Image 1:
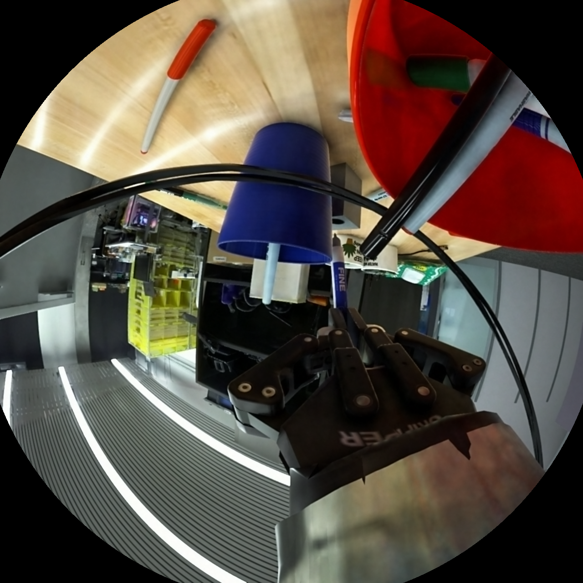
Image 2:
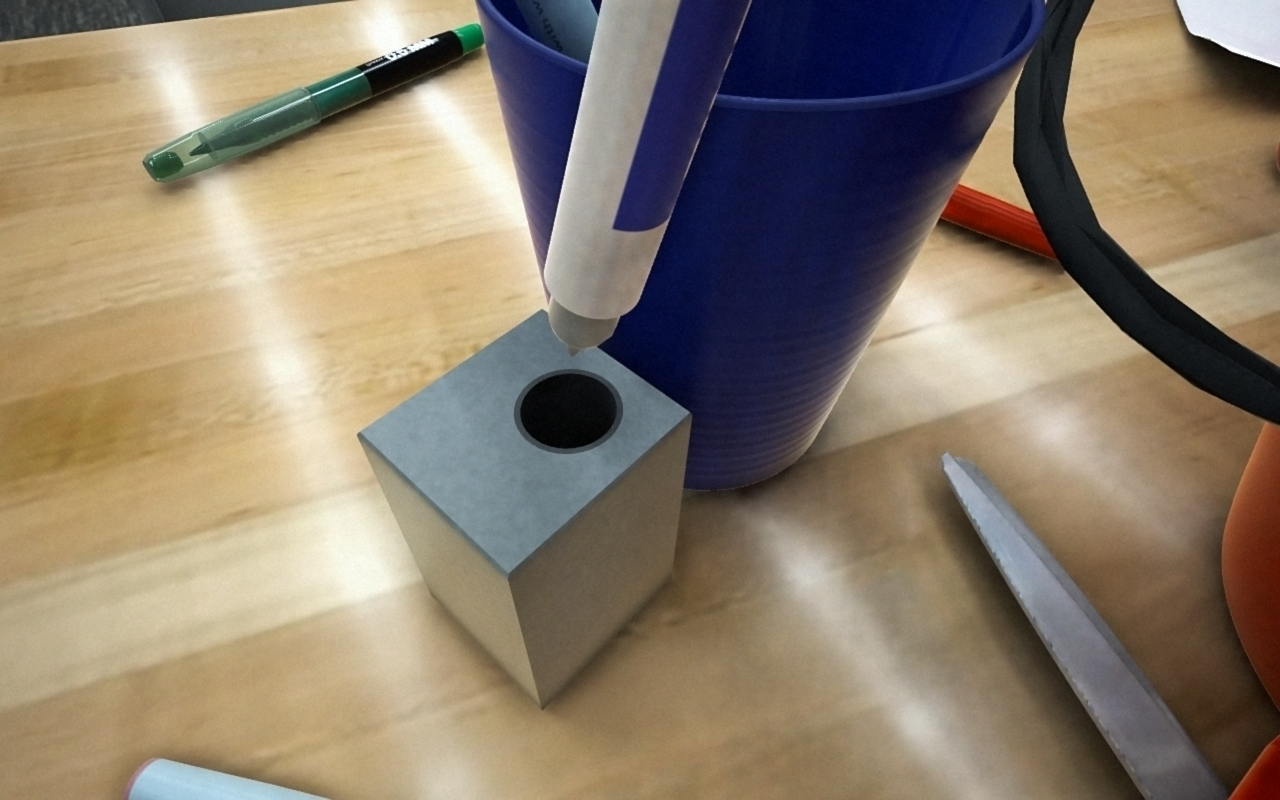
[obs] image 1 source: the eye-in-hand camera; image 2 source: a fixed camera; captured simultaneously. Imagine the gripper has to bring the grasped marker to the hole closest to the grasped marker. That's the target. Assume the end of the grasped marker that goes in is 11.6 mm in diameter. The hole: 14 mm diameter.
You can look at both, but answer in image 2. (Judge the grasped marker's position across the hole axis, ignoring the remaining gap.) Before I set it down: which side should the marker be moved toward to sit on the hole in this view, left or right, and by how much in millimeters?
Left, 1.0 millimeters
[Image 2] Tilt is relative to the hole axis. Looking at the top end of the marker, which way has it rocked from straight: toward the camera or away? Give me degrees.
Toward the camera, 8°
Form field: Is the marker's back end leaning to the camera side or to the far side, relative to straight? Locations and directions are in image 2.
The back end leans 8° to the camera side.
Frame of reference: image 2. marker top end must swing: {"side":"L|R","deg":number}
{"side":"L","deg":12}
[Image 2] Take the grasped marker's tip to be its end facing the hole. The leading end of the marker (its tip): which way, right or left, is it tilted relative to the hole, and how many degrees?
Left, 12°
